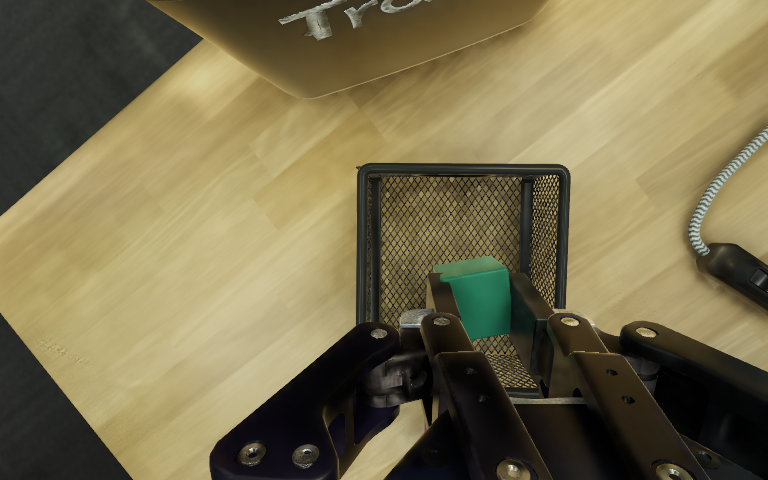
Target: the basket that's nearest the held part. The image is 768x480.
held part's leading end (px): (465, 288)
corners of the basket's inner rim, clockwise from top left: (365, 172), (561, 172), (553, 391), (364, 384)
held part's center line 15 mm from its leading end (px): (472, 299)
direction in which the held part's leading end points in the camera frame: [0.01, -0.16, 0.99]
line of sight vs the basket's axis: 11 deg
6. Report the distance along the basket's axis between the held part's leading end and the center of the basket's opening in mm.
Unclear from nearly end-on: probably 3 to 25 mm. A look from the side would help.
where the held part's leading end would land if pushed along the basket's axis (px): (460, 280)
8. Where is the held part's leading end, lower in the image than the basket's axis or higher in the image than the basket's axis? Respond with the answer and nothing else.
higher
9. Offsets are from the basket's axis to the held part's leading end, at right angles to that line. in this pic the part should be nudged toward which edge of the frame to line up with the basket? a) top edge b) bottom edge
b
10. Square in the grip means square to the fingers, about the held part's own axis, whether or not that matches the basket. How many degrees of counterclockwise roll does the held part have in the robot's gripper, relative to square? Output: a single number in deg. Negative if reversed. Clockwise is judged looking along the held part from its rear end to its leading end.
9
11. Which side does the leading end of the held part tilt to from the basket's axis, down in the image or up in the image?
up
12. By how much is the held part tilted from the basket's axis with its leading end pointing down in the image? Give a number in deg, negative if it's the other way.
-5
